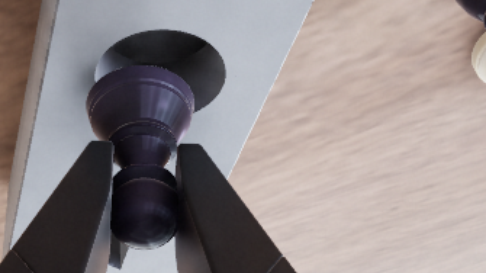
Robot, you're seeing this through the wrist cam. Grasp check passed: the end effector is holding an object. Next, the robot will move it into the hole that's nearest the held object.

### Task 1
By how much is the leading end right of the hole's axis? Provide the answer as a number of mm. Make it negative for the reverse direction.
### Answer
-4.0

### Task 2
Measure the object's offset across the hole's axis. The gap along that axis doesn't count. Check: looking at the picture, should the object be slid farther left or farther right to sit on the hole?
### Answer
Farther right

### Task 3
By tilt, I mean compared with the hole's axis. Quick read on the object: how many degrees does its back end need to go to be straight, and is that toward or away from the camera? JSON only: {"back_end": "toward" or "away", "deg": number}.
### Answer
{"back_end": "away", "deg": 4}

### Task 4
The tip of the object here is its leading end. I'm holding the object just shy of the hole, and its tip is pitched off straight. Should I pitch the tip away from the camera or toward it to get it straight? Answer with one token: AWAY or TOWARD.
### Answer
TOWARD

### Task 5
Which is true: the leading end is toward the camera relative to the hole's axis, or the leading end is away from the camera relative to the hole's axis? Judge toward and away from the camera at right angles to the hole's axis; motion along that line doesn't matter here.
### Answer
away

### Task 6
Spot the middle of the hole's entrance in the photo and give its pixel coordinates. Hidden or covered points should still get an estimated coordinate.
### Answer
(160, 77)

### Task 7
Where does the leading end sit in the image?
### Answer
(140, 104)

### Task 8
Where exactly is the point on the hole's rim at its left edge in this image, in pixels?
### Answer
(95, 79)

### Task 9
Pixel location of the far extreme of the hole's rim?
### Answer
(161, 120)

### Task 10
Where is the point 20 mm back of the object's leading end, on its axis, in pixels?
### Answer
(143, 187)

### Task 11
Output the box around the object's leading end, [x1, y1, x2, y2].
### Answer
[85, 64, 194, 142]

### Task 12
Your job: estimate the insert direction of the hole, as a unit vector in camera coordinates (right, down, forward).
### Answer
[-0.04, -0.78, 0.63]

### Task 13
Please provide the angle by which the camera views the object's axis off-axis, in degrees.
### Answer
44

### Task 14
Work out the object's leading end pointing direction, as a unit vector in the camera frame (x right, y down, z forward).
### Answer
[-0.05, -0.73, 0.68]

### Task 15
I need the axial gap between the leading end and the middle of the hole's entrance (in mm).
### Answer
3.7

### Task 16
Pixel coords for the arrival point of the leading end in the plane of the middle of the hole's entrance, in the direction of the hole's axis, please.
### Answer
(139, 90)

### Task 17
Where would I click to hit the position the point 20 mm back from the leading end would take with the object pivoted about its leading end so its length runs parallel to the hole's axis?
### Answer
(142, 192)

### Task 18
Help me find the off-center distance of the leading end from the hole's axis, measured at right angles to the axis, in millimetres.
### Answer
5.2
